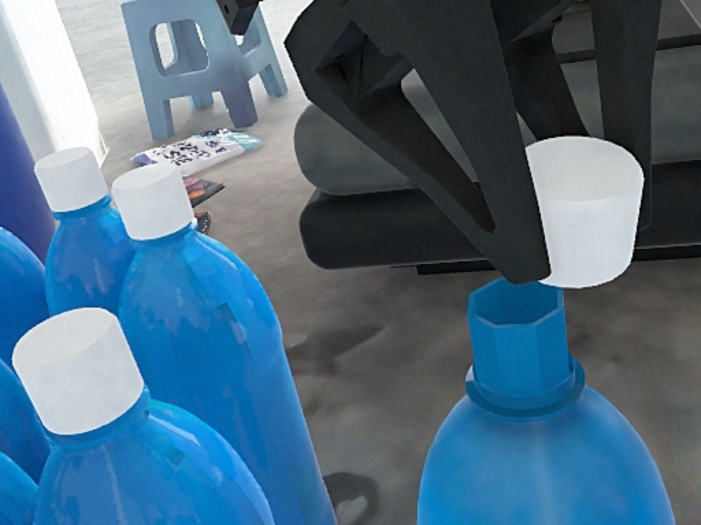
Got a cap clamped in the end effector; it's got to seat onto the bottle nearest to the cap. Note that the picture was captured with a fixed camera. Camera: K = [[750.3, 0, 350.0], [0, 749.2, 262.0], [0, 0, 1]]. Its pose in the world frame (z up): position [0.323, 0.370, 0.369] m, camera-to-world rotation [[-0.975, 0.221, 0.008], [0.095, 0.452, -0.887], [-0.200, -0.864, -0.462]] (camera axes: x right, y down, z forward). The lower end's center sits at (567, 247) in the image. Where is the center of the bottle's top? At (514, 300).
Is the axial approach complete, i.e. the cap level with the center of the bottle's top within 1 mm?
No
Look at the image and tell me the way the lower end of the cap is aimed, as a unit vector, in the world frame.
[0.07, -0.19, -0.98]
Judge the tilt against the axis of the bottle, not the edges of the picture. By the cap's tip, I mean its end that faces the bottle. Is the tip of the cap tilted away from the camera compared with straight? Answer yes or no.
yes
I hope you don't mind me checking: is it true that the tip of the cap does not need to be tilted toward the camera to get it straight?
No
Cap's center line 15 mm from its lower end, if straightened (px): (563, 194)
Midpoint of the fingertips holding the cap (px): (582, 257)
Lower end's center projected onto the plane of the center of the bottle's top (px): (570, 280)
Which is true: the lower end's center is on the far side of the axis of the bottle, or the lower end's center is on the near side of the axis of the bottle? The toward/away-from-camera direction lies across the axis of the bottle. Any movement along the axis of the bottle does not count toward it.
Far side
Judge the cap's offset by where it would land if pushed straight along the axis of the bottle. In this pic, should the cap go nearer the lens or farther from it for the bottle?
Nearer
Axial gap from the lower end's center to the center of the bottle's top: 9.5 mm
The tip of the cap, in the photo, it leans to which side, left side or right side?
left
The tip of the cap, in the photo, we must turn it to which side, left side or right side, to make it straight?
right
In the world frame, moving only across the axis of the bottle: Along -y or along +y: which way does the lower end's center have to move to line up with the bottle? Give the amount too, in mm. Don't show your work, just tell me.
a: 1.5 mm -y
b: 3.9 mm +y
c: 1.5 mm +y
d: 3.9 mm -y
b
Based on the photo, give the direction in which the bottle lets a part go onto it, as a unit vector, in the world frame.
[0.00, 0.00, -1.00]
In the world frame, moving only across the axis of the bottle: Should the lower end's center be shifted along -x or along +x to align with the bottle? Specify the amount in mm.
+x, 15.8 mm
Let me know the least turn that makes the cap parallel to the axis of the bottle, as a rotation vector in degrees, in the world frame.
[11, 4, 0]
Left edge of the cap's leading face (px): (505, 248)
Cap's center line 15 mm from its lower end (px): (571, 198)
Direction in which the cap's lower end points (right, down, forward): [0.11, 0.77, 0.62]
